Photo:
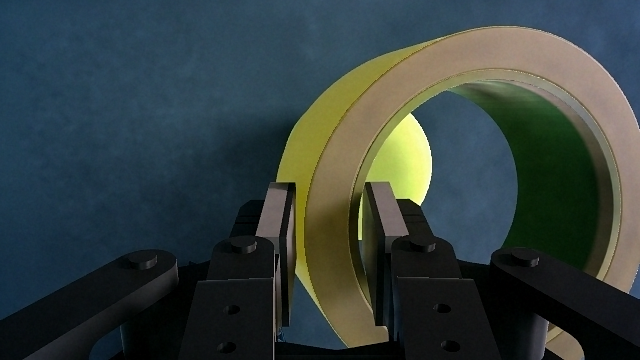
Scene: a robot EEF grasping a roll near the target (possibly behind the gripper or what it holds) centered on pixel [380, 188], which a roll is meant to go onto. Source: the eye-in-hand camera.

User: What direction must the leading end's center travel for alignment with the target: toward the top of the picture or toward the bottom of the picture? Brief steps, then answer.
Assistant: Leading end at [421, 194], target at [380, 188]
Gap along the axis ≈ 23.1 mm
Pushed straight on, it lands at [398, 175]
Its miss has a component of 12.4 px toward the top of the picture
Scale that way ≈ 2.44 px/mm
Offset = 12.4 / 2.44 = 5.1 mm
Final answer: down

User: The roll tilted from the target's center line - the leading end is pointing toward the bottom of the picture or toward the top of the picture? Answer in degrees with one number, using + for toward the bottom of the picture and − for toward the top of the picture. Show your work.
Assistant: Leading end at [421, 194]
30 mm back along its center line: [460, 208]
If it were straight, that would be at [459, 226]
The difference has a component of 17.6 px toward the top of the picture
At about 3.07 px/mm, that's 17.6 / 3.07 = 5.7 mm
Its tail end leans asin(5.7 / 30) = 11° that way, so its leading end points toward the bottom of the picture
Final answer: 11
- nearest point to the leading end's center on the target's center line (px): [401, 209]
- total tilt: 11°
